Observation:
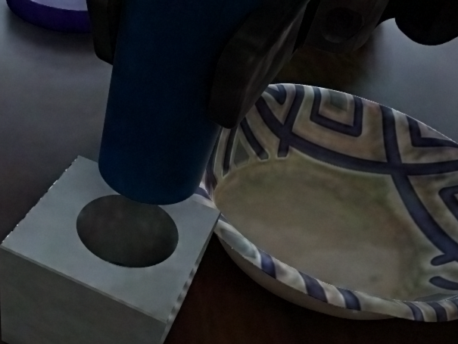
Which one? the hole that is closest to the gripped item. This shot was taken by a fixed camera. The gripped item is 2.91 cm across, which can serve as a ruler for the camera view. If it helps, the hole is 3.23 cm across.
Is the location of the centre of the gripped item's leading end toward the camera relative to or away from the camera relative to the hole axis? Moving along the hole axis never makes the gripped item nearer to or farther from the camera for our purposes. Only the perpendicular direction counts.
Away
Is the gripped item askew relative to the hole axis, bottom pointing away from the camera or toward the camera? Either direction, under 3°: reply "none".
none
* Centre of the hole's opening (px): (127, 228)
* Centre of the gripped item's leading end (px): (149, 171)
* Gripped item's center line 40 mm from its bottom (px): (186, 24)
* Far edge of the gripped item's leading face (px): (156, 141)
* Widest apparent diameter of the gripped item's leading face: 104 px
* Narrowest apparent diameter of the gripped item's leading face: 65 px
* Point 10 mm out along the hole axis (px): (133, 204)
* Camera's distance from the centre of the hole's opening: 15.9 cm
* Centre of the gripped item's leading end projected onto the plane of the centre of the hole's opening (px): (134, 227)
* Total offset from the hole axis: 2.5 mm
